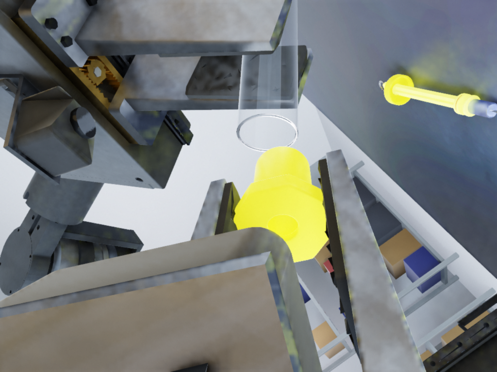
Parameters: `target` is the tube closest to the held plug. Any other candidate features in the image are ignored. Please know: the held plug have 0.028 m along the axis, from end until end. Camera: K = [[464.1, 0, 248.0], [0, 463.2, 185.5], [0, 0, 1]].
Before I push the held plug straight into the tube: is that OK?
No. Swing the held plug's rear end 28 degrees farther from the camera, pivoting on its leading end. Move the held plug 4.8 mm left and 1.8 mm closer to the camera. Then slide it straight in.
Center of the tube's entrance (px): x=267, y=134
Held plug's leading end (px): x=282, y=169
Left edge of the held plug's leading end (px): x=255, y=169
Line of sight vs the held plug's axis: 30 degrees
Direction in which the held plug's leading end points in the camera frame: [0.06, -0.53, 0.85]
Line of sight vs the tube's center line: 53 degrees
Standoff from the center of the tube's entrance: 11.4 mm
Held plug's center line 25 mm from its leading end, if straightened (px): x=281, y=248
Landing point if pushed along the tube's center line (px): x=282, y=138
